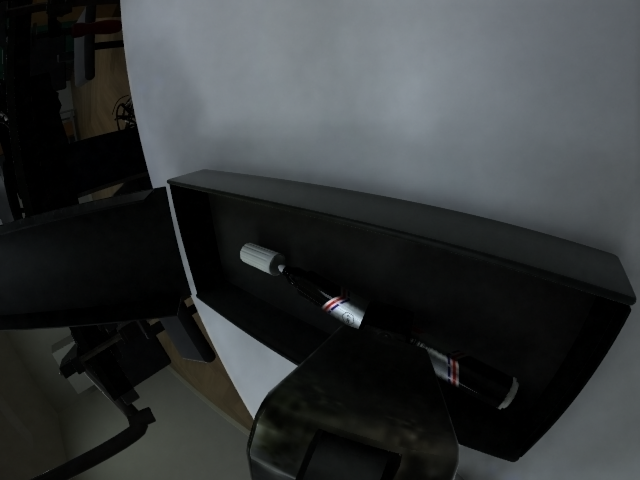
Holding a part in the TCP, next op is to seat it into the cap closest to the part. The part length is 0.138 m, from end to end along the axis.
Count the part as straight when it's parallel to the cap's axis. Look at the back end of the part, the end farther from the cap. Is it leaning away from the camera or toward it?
Away
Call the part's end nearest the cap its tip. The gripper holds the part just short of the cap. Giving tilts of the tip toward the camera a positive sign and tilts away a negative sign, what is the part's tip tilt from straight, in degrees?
+4°
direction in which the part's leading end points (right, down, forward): [-0.77, -0.38, 0.51]
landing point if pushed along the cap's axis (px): x=275, y=264
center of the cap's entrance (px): x=278, y=264
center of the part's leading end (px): x=278, y=266
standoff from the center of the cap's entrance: 2.3 mm
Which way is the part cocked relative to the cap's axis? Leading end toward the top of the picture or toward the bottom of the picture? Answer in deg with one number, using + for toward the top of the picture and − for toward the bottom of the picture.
8
